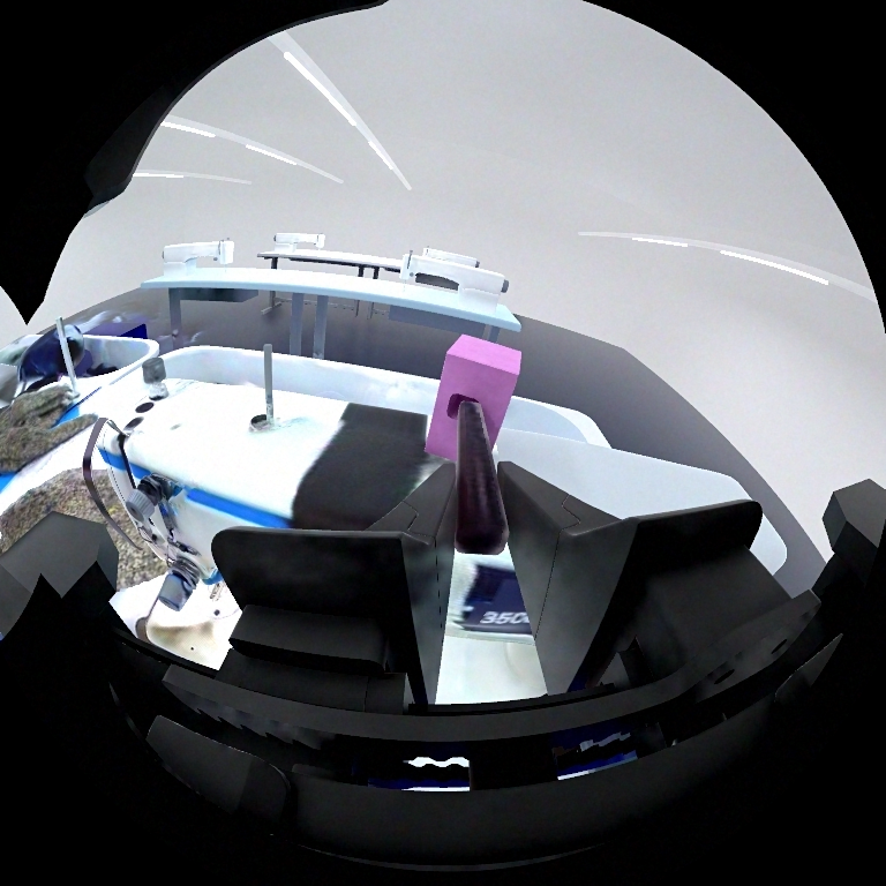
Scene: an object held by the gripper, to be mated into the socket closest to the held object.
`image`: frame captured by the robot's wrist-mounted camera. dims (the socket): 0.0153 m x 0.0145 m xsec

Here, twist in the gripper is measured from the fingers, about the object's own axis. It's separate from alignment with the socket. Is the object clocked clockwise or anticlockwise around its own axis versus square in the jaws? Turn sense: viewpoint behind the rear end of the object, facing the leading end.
Clockwise
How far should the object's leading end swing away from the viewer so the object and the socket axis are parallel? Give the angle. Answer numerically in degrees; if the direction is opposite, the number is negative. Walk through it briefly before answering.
Leading end at [469, 410]
50 mm back along its center line: [474, 468]
If it were straight, that would be at [445, 468]
The difference has a component of 9.2 px toward the viewer
At about 2.2 px/mm, that's 9.2 / 2.2 = 4.2 mm
Its rear end leans asin(4.2 / 50) = 5° that way, so its leading end points away from the viewer
Answer: -5
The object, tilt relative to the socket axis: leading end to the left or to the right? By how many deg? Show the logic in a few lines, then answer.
Leading end at [469, 410]
50 mm back along its center line: [474, 468]
If it were straight, that would be at [445, 468]
The difference has a component of 27.0 px to the right
At about 2.73 px/mm, that's 27.0 / 2.73 = 9.9 mm
Its rear end leans asin(9.9 / 50) = 11° that way, so its leading end points to the left
Answer: 11 deg left
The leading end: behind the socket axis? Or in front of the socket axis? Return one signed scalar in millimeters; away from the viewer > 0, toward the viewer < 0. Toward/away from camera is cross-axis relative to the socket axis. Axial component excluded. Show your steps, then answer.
Leading end at [469, 410], socket at [462, 408]
Gap along the axis ≈ 2.9 mm
Pushed straight in, it lands at [470, 407]
Its miss has a component of 3.9 px toward the viewer
Scale that way ≈ 1.77 px/mm
Offset = 3.9 / 1.77 = 2.2 mm
Answer: -2.2
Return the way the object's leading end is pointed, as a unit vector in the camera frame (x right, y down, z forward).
[0.03, -0.51, 0.86]
